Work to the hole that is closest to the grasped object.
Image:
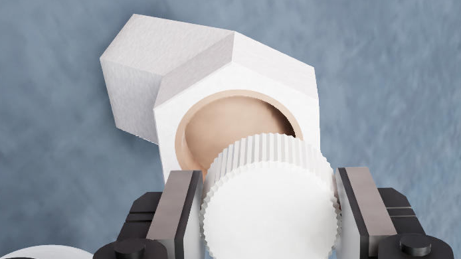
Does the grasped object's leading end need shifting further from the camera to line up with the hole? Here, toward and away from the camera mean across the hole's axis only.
Yes
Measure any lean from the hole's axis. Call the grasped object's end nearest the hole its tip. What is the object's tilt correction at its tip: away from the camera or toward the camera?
The tip needs 5° toward the camera.
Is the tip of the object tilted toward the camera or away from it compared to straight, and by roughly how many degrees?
Away from the camera, 5°
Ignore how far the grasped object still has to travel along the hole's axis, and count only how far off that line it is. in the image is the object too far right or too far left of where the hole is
too far right
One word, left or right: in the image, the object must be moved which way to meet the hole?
left
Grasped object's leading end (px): [270, 193]
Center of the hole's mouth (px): [239, 147]
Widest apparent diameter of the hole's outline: 115 px
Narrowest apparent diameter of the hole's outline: 99 px
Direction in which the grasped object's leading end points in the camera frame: [0.00, -0.38, 0.93]
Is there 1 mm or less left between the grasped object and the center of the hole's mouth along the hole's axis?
No
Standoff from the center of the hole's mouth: 40 mm
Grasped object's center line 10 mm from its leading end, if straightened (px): [270, 220]
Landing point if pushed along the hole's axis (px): [269, 113]
